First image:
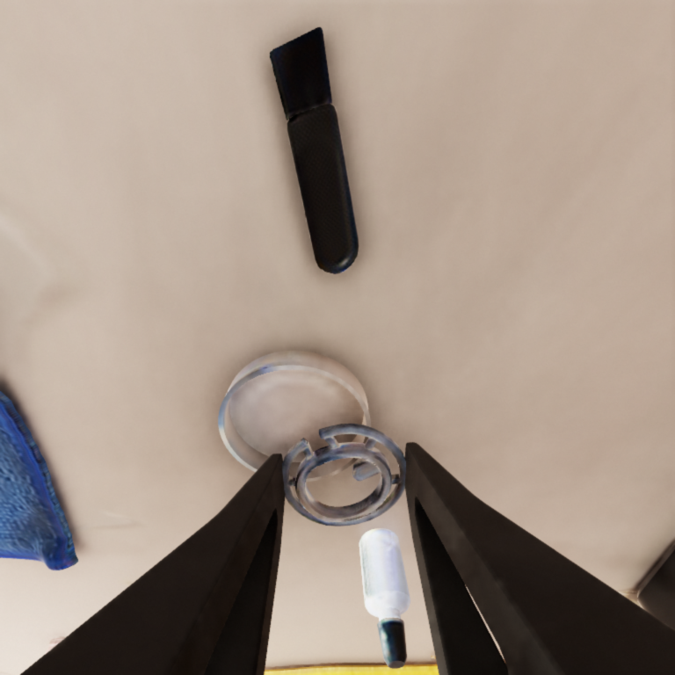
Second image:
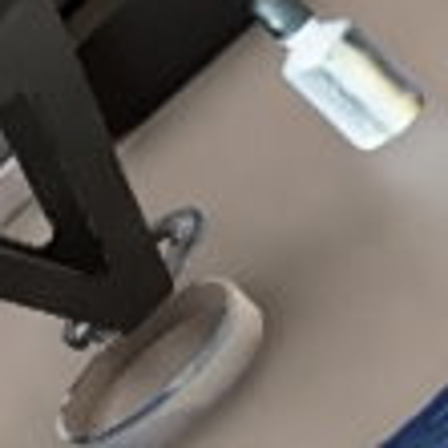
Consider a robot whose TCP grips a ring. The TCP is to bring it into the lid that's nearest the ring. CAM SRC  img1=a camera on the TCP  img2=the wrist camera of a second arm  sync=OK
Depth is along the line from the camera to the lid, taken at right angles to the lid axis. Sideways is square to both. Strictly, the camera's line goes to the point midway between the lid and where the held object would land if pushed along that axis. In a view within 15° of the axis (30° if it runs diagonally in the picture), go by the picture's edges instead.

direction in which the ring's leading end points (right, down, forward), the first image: [-0.01, -0.41, 0.91]
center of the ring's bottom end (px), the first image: (341, 474)

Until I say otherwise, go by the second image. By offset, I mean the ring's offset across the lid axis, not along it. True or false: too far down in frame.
False

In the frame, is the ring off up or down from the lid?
up

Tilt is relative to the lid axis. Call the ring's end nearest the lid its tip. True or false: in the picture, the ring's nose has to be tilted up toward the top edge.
False

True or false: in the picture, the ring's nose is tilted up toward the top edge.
True
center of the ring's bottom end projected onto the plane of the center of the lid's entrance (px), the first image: (341, 453)
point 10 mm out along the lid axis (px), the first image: (291, 453)
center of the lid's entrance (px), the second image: (143, 359)
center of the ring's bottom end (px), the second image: (137, 283)

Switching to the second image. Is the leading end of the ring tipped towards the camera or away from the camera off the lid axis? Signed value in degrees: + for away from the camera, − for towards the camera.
0

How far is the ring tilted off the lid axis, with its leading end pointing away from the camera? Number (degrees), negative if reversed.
0
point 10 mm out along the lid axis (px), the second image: (111, 329)
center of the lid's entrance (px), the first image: (295, 429)
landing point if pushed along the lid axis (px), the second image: (164, 309)

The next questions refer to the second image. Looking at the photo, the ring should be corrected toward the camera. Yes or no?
Yes

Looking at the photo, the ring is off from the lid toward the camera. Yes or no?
No
